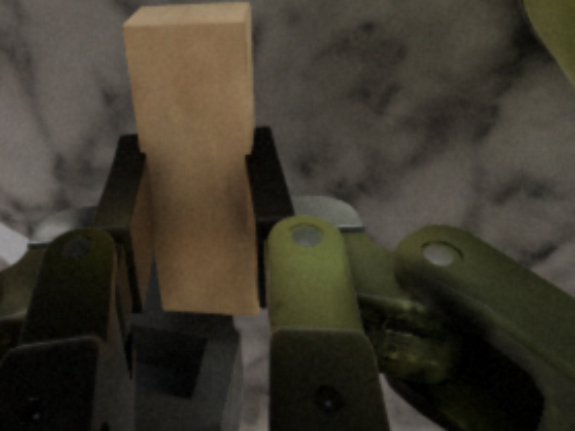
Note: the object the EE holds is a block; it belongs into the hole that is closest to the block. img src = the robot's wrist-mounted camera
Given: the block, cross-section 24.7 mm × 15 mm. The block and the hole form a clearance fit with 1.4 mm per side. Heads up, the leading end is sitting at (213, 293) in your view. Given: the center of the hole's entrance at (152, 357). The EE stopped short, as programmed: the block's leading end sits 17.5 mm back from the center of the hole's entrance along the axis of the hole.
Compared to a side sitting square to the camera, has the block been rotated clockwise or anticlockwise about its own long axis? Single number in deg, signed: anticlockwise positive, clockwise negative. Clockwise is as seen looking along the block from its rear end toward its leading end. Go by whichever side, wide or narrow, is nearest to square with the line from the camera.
-11.2
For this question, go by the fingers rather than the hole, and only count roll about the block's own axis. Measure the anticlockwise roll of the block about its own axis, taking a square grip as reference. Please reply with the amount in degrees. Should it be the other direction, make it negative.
-8.4
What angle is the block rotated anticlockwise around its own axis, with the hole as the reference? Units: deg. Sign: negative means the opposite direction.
6.6
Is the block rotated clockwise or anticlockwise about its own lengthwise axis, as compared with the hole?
Anticlockwise
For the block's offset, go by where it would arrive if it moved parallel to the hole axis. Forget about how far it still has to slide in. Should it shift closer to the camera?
Yes
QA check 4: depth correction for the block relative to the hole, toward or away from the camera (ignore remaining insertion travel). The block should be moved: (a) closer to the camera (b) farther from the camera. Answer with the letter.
a
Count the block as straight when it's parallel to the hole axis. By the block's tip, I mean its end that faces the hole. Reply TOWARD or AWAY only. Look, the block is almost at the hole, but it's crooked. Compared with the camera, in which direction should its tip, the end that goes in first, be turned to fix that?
AWAY
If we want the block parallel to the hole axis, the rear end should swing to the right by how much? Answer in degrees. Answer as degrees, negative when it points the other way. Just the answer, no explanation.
-1.1
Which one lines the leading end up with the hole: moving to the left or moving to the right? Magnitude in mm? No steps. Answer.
Left, 19 mm
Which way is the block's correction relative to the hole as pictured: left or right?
Left
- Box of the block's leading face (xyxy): [162, 271, 261, 318]
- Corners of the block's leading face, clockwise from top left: (173, 271), (261, 275), (258, 318), (162, 311)
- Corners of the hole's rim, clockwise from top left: (118, 321), (208, 338), (191, 399), (92, 377)
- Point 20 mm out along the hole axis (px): (141, 309)
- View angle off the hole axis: 34.8 deg
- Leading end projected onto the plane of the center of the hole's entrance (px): (217, 334)
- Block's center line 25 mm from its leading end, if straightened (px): (206, 223)
